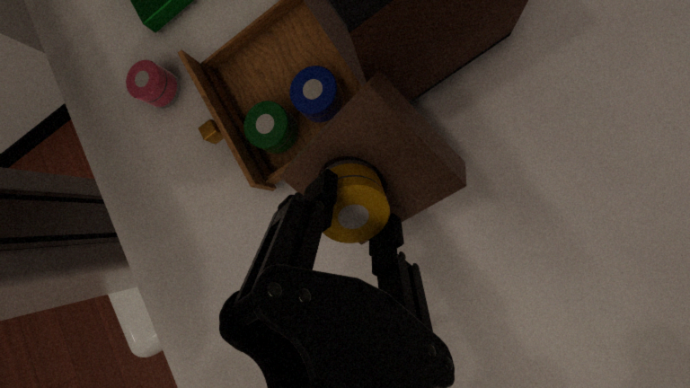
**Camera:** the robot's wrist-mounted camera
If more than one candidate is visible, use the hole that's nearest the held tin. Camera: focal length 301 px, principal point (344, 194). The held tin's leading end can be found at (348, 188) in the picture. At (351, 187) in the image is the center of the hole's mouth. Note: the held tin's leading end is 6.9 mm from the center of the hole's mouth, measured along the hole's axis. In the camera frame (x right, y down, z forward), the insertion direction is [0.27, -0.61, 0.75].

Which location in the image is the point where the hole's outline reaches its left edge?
(318, 173)

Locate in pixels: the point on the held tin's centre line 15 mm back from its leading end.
(350, 203)

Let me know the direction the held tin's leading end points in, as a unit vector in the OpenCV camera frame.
[-0.10, -0.56, 0.82]

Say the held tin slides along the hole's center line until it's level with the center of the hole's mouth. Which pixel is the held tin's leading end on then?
(350, 181)

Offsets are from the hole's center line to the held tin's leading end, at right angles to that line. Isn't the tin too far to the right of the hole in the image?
No

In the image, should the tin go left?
No

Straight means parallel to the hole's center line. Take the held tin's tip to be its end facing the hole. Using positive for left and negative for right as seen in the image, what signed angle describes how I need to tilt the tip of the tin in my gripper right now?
-18°

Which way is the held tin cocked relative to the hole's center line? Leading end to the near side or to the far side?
Far side

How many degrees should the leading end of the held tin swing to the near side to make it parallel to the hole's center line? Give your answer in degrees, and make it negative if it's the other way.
11

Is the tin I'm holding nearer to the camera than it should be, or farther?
It's nearer than it should be.

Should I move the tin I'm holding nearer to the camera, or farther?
I should move it farther.
